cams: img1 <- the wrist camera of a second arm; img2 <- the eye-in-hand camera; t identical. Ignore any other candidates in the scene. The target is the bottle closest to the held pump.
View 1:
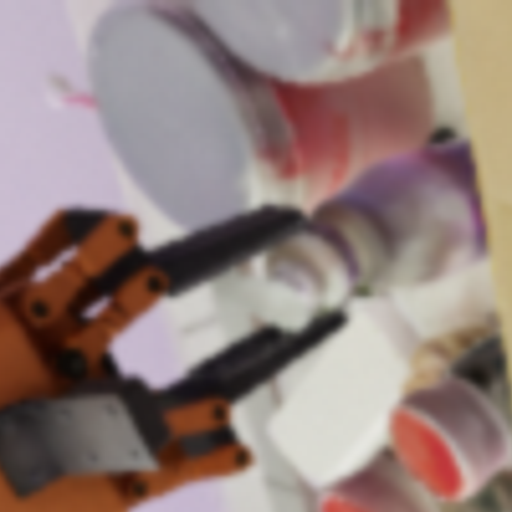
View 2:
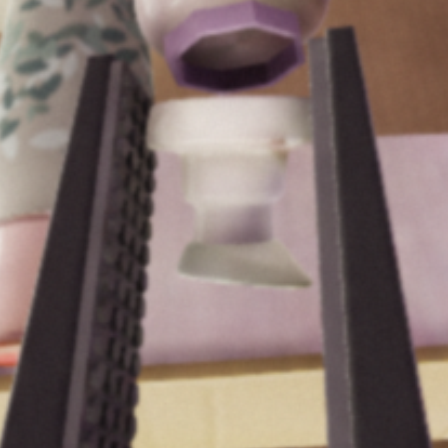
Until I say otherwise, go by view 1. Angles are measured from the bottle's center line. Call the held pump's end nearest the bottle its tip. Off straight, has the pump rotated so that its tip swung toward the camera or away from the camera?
Away from the camera
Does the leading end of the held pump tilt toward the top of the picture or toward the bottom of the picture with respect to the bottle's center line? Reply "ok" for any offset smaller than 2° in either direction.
up
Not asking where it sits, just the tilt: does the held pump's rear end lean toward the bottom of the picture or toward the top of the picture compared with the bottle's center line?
down
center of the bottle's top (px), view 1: (324, 260)
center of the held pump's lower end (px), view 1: (310, 268)
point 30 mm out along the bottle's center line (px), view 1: (266, 284)
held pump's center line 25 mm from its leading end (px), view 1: (282, 298)
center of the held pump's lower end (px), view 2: (238, 102)
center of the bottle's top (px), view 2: (237, 62)
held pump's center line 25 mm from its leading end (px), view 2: (242, 253)
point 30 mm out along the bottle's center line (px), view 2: (257, 226)
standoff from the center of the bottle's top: 8 mm
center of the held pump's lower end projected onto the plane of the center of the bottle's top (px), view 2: (234, 62)
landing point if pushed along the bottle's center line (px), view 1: (325, 262)
